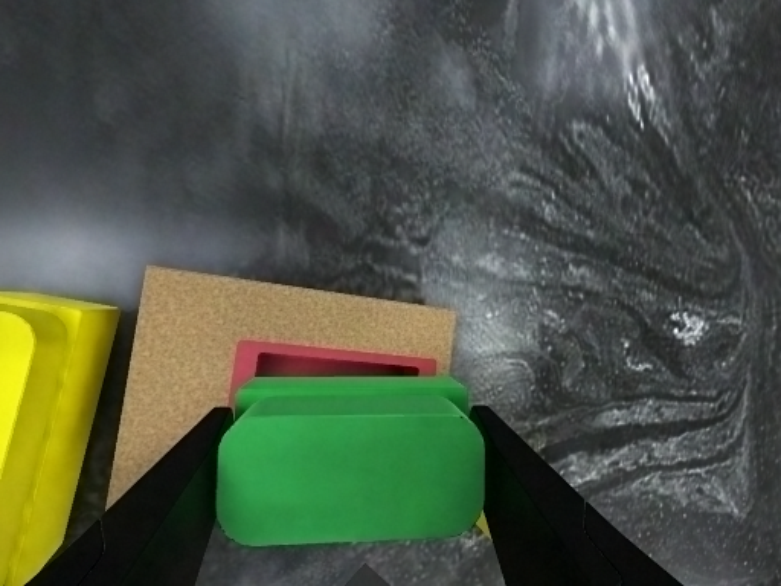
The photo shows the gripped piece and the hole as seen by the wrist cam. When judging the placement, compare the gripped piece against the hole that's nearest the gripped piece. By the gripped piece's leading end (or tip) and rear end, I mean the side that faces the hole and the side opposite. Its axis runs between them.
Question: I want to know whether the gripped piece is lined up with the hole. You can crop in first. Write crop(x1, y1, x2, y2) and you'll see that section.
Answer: crop(190, 226, 550, 586)
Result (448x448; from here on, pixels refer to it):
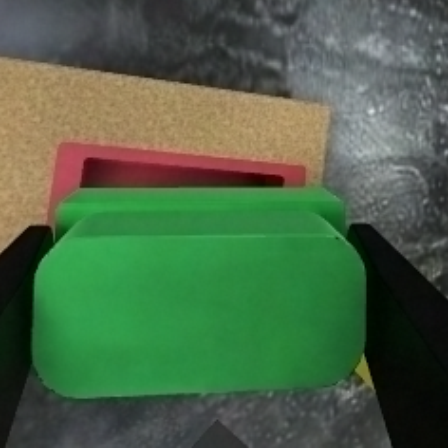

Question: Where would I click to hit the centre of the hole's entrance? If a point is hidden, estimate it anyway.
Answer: [183, 219]

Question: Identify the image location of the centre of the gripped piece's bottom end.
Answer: [203, 249]

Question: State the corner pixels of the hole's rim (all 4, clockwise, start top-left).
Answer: [84, 157], [284, 175], [272, 274], [67, 269]

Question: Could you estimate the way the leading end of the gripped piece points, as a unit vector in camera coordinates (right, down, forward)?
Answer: [-0.10, 0.03, 0.99]

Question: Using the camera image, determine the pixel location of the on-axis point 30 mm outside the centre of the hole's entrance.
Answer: [204, 247]

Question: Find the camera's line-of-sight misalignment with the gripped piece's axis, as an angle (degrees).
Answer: 17

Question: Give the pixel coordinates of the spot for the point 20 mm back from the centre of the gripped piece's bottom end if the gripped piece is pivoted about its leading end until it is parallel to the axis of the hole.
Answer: [223, 278]

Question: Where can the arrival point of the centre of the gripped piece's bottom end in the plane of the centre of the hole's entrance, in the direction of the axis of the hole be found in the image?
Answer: [180, 218]

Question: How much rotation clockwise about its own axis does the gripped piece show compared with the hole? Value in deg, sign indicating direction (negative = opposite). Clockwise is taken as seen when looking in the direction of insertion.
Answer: -7

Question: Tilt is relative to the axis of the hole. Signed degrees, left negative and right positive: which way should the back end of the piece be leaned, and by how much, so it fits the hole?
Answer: +12°

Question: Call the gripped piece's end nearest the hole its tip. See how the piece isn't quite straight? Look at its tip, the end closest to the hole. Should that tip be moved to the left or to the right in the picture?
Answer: Left

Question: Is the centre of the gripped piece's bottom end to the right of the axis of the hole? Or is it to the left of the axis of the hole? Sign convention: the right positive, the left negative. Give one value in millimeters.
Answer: -0.9

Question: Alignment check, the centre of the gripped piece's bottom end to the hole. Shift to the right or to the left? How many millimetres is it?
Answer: 0.9 mm right

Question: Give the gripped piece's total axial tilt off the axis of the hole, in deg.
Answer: 12
